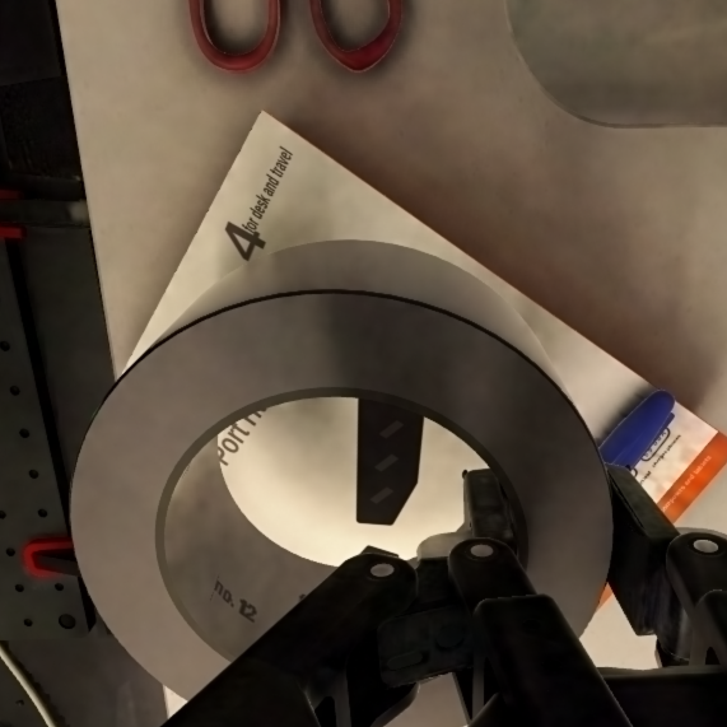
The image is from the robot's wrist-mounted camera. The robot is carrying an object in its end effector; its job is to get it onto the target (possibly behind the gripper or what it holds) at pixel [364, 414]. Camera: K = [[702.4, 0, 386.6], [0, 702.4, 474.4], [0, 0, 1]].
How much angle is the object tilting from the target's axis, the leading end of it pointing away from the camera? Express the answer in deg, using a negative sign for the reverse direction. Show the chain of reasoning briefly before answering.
Leading end at [354, 456]
50 mm back along its center line: [341, 560]
If it were straight, that would be at [346, 533]
The difference has a component of 28.9 px farther from the camera
At about 4.19 px/mm, that's 28.9 / 4.19 = 6.9 mm
Its back end leans asin(6.9 / 50) = 8° that way, so its leading end points closer to the camera
Answer: -8
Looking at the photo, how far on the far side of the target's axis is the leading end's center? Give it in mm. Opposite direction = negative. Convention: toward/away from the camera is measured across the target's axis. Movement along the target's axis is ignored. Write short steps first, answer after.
Leading end at [354, 456], target at [364, 414]
Gap along the axis ≈ 48.7 mm
Pushed straight on, it lands at [359, 410]
Its miss has a component of 4.1 px closer to the camera
Scale that way ≈ 2.81 px/mm
Offset = 4.1 / 2.81 = 1.5 mm
Answer: -1.5
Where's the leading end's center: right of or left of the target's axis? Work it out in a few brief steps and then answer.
Leading end at [354, 456], target at [364, 414]
Gap along the axis ≈ 48.7 mm
Pushed straight on, it lands at [359, 410]
Its miss has a component of 4.7 px left
Scale that way ≈ 2.9 px/mm
Offset = 4.7 / 2.9 = 1.6 mm
Answer: Left
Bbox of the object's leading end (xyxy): [144, 240, 566, 618]
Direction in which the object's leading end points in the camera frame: [0.02, -0.48, 0.88]
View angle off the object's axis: 27°
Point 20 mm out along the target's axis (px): [362, 431]
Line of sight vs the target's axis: 16°
